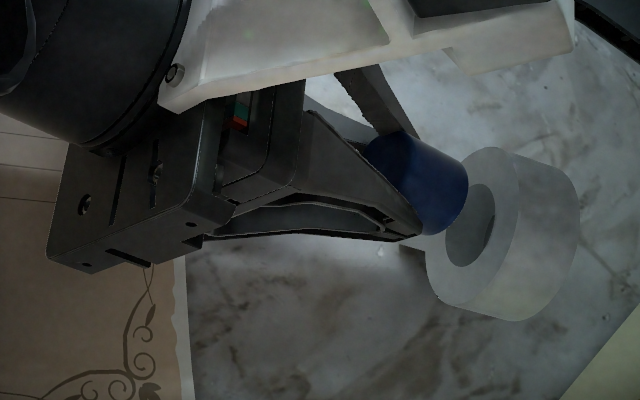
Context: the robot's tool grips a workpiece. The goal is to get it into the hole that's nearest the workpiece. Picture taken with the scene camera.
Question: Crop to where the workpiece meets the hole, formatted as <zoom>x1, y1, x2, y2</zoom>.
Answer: <zoom>340, 110, 560, 330</zoom>
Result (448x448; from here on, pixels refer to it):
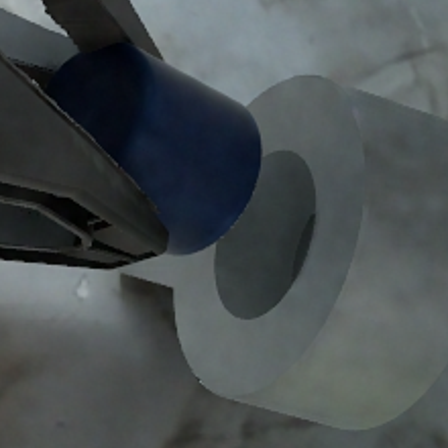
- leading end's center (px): [197, 176]
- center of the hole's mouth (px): [263, 234]
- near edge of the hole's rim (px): [308, 249]
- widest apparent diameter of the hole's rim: 175 px
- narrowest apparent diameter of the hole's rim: 91 px
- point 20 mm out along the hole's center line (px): [155, 201]
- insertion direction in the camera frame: [0.88, 0.26, 0.39]
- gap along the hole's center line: 14 mm
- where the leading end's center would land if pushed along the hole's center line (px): [275, 200]
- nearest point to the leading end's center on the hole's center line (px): [186, 210]
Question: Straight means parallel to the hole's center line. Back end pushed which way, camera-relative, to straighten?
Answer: Away from the camera.
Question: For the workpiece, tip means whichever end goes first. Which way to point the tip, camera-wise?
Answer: Toward the camera.
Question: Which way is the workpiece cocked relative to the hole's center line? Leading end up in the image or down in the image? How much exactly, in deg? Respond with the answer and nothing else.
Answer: down, 7°
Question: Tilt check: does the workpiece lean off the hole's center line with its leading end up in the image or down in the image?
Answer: down
